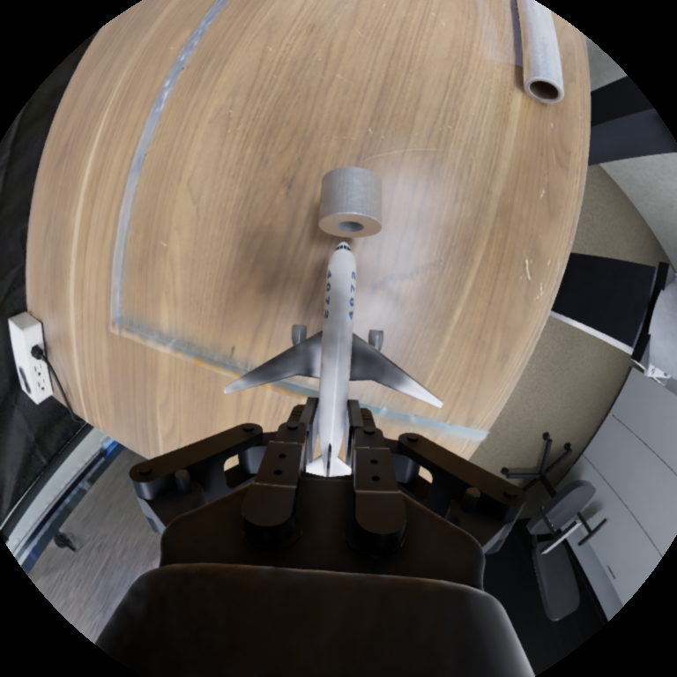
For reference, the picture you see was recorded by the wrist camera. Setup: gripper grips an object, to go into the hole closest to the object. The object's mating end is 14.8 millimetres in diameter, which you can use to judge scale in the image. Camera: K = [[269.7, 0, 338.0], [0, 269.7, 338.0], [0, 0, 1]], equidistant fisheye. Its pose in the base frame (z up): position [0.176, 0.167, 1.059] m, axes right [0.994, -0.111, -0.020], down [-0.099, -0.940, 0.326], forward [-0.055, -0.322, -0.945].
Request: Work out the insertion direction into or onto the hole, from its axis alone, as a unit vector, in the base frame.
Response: [0.15, 0.94, -0.31]
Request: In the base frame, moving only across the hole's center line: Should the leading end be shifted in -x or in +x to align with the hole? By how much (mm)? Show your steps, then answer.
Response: Move right ≈ 3.2 mm, along [0.99, -0.16, 0.01]
Move away from the camera ≈ 0.8 mm, along [-0.04, -0.31, -0.95]
x: 3.2 × 0.99 + 0.8 × -0.04 = 3.1 mm
Final answer: +x, 3.1 mm
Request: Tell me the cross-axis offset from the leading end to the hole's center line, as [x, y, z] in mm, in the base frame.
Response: [3.2, -0.8, -0.7]
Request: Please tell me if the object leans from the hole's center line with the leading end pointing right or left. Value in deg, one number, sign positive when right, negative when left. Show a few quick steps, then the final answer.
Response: Leading end at (343, 241)
50 mm back along its center line: (337, 328)
If it were straight, that would be at (338, 328)
The difference has a component of 1.0 px left
At about 1.81 px/mm, that's 1.0 / 1.81 = 0.6 mm
Its rear end leans asin(0.6 / 50) = 1° that way, so its leading end points right
Final answer: 1
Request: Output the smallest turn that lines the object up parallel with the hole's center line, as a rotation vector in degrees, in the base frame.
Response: [1, 0, 1]
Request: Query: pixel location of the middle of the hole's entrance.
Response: (350, 226)
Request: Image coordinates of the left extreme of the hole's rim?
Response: (336, 226)
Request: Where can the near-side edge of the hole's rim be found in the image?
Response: (350, 221)
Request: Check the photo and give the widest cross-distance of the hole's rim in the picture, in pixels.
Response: 27 px
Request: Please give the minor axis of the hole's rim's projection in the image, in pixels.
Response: 10 px
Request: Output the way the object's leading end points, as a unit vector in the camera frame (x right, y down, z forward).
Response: [0.07, -1.00, -0.01]
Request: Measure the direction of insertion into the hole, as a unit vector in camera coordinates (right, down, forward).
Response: [0.06, -1.00, -0.02]
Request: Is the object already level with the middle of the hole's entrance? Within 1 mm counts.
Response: no
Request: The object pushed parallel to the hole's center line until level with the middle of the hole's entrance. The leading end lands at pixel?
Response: (344, 226)
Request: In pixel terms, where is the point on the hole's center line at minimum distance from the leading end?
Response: (349, 242)
